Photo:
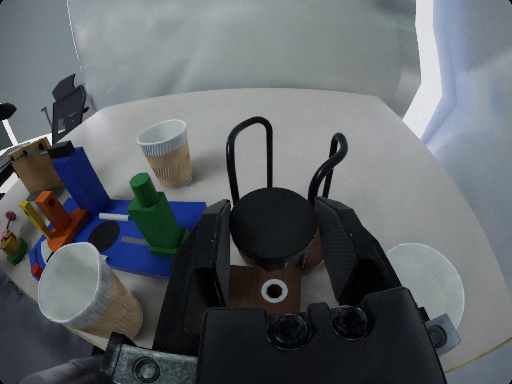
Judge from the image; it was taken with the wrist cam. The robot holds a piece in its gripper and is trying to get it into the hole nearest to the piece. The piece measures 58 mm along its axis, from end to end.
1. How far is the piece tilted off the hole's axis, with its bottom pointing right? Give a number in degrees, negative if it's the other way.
-1
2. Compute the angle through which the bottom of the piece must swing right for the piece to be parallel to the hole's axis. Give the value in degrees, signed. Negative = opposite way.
+1
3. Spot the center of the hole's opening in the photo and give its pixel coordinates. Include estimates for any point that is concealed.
(274, 290)
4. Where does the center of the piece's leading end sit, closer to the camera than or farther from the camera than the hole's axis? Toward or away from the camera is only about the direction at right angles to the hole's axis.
farther
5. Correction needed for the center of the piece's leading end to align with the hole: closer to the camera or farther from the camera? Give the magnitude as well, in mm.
closer, 4.3 mm
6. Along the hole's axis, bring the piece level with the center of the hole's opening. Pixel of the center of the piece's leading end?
(271, 285)
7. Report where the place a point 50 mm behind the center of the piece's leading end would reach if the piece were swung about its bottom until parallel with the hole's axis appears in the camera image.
(271, 221)
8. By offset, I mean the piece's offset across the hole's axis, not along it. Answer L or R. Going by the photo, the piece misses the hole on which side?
L
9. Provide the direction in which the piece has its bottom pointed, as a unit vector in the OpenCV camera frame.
[0.05, 0.69, 0.72]
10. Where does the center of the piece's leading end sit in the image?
(271, 269)
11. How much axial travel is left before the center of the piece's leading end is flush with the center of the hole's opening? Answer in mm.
27.3 mm
